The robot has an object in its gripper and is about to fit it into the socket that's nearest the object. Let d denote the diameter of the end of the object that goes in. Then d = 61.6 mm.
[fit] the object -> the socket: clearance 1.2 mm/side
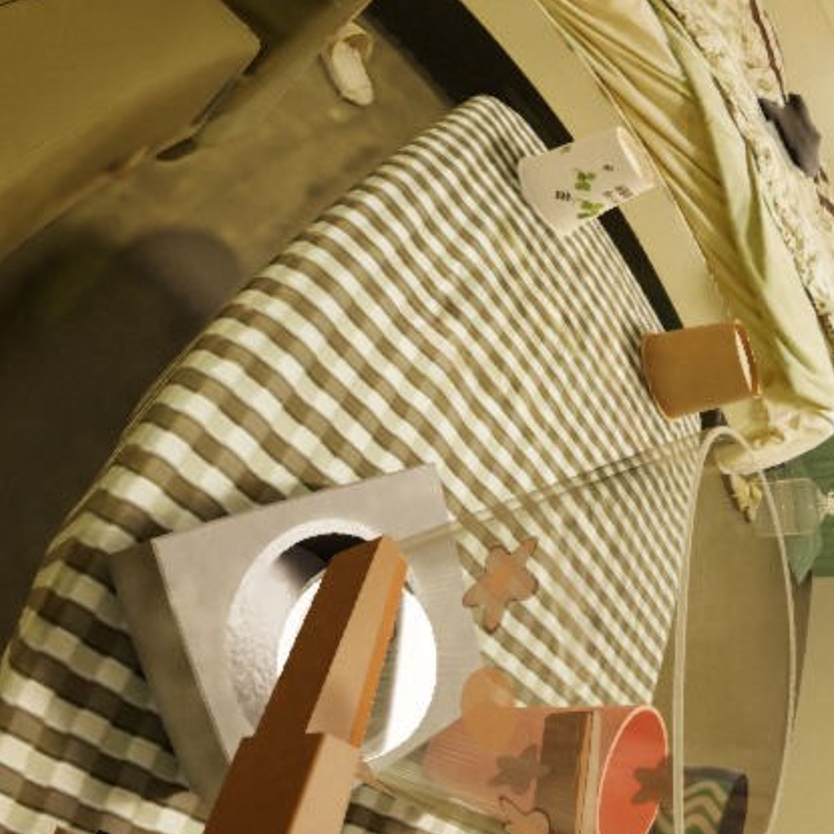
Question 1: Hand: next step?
Tilt the object's tail end 3 degrees toward the bottom of the picture, pivoting on its leading end. Shift the object 5 mm toward the top of the picture and 5 mm further from the camera. Then guide it straight in.
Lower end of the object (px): (361, 664)
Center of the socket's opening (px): (341, 643)
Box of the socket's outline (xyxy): [240, 532, 421, 751]
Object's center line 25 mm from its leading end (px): (428, 668)
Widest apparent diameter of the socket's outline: 220 px
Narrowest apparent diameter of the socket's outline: 180 px
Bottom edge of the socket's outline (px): (328, 753)
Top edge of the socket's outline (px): (354, 535)
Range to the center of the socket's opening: 16.4 cm
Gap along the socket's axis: 17 mm
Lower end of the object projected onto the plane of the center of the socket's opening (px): (324, 659)
